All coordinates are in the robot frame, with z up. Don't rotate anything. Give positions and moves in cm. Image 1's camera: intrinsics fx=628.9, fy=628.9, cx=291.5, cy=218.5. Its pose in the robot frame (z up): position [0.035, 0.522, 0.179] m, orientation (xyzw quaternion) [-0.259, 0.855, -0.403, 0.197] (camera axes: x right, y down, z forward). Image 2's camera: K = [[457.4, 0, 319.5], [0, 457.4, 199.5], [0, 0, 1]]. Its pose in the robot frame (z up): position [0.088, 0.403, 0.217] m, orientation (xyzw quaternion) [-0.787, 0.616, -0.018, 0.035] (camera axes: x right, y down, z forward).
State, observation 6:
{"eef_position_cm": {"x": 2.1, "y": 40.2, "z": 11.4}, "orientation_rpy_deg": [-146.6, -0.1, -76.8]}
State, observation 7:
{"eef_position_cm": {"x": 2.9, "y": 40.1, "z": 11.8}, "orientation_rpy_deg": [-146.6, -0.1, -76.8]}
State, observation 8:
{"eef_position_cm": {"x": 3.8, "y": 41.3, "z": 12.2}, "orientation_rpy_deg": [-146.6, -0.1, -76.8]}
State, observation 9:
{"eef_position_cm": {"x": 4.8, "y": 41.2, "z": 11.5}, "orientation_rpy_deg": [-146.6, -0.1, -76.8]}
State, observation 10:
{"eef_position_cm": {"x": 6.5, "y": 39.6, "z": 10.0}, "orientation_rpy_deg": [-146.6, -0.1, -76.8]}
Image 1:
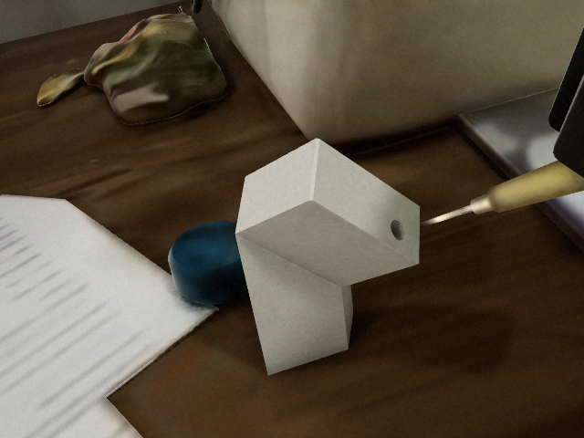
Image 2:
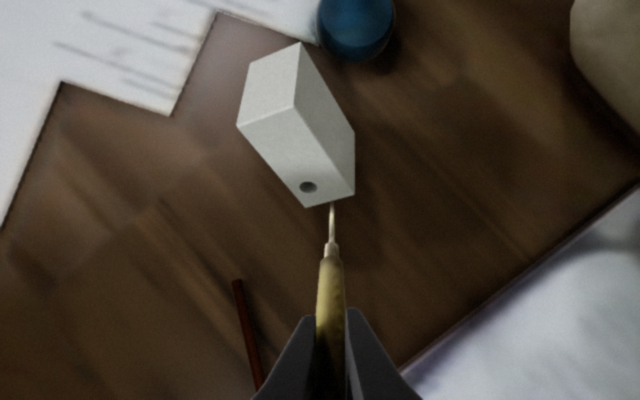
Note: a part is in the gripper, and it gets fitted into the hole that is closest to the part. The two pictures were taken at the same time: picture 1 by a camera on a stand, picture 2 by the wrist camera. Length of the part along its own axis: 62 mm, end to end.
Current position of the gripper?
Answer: {"x": 6.5, "y": 39.6, "z": 10.0}

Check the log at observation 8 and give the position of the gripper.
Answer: {"x": 3.8, "y": 41.3, "z": 12.2}
